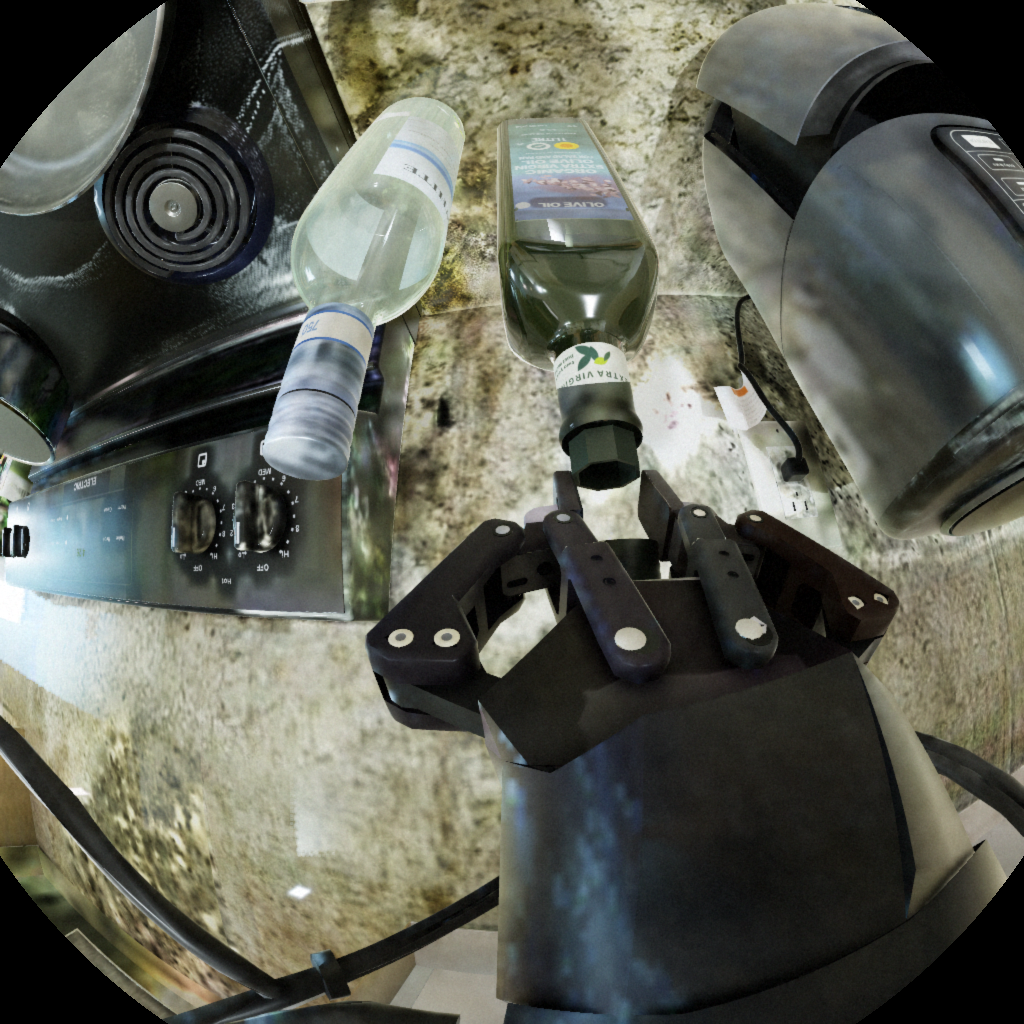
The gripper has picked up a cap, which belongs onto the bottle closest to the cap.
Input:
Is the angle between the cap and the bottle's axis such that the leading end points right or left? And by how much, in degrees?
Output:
2° right
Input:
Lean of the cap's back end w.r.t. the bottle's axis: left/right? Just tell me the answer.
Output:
Left
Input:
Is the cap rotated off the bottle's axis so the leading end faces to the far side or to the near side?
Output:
Near side
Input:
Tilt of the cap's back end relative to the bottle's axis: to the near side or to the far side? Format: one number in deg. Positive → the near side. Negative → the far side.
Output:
-8
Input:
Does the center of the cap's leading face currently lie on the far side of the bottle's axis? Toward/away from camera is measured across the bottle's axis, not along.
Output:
Yes
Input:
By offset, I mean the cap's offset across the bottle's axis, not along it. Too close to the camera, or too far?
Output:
Too far.
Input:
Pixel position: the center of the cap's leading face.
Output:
(616, 546)
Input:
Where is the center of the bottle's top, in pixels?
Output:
(606, 476)
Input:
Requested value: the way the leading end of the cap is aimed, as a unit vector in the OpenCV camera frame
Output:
[-0.03, -0.97, 0.24]
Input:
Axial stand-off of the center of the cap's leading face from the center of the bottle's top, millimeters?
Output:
22.8 mm
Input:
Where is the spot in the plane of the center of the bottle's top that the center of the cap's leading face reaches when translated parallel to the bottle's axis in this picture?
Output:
(609, 489)
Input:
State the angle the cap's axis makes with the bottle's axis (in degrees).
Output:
8
